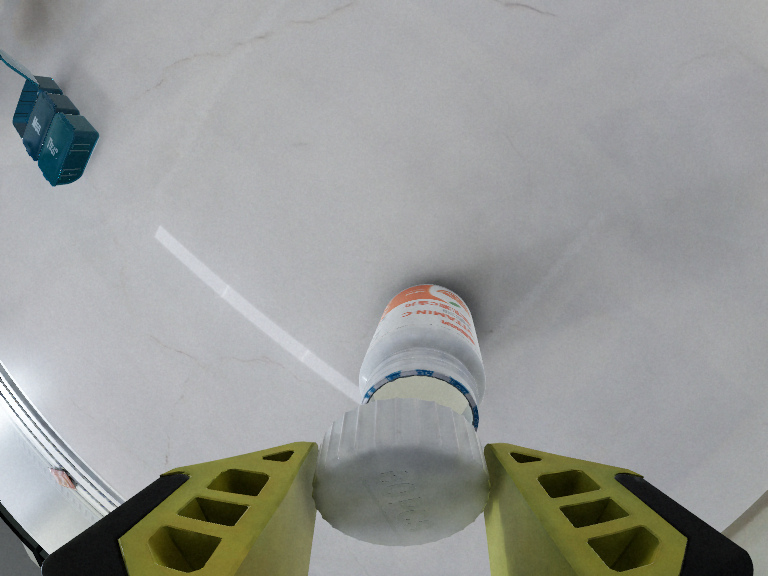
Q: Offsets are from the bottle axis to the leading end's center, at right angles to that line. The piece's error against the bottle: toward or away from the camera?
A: Away
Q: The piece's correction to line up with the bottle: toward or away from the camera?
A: Toward
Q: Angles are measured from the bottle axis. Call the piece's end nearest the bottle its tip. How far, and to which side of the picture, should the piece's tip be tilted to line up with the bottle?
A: 7° to the right
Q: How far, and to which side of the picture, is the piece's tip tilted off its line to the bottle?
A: 7° to the left
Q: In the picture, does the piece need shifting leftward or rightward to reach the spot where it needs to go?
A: It needs shifting rightward.
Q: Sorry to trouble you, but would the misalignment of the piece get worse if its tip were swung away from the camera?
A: No
